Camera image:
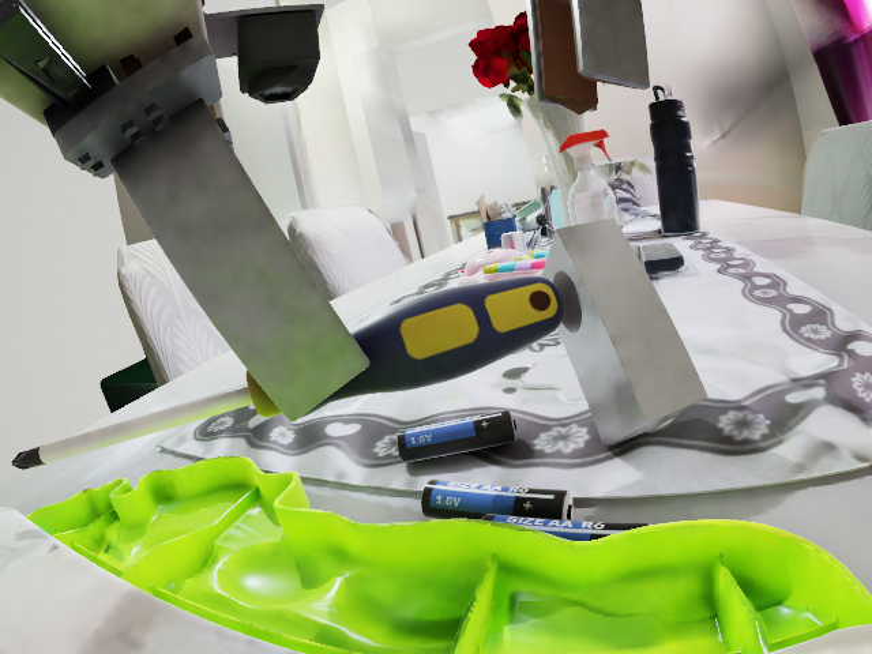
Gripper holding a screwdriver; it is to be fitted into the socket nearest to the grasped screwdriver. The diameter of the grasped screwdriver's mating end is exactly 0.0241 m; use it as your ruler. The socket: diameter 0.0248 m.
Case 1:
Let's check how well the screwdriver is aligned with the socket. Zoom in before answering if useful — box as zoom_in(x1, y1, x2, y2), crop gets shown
zoom_in(300, 130, 620, 450)
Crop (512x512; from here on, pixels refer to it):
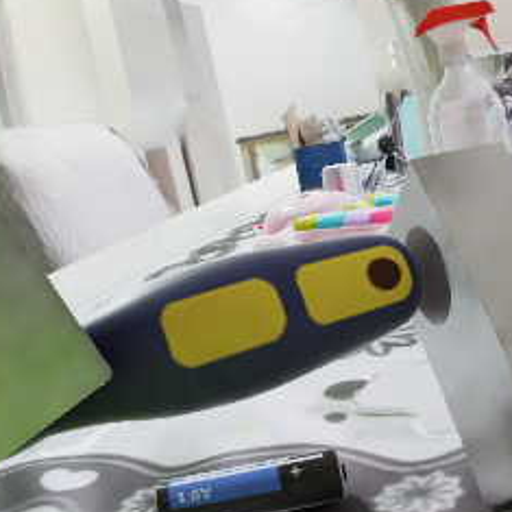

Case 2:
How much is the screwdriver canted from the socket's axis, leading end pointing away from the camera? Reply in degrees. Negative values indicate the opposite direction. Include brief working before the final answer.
If it were straight, the screwdriver would be seen about 69° from end-on
It's seen about 56° from end-on
Its rear end leans 69 - 56 = 13° toward the camera, so its leading end points away from the camera
Final answer: 13

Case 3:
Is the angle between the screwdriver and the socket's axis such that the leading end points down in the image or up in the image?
Up

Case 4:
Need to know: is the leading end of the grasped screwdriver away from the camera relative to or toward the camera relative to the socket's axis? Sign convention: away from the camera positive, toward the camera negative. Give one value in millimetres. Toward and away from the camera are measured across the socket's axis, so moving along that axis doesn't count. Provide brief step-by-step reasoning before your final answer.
Leading end at (399, 276), socket at (426, 275)
Gap along the axis ≈ 9.0 mm
Pushed straight in, it lands at (433, 267)
Its miss has a component of 8.3 px toward the camera
Scale that way ≈ 1.65 px/mm
Offset = 8.3 / 1.65 = 5.0 mm
Final answer: -5.0
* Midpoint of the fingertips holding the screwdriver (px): (32, 390)
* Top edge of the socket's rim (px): (413, 226)
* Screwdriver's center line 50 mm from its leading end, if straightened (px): (190, 330)
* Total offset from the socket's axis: 5.3 mm
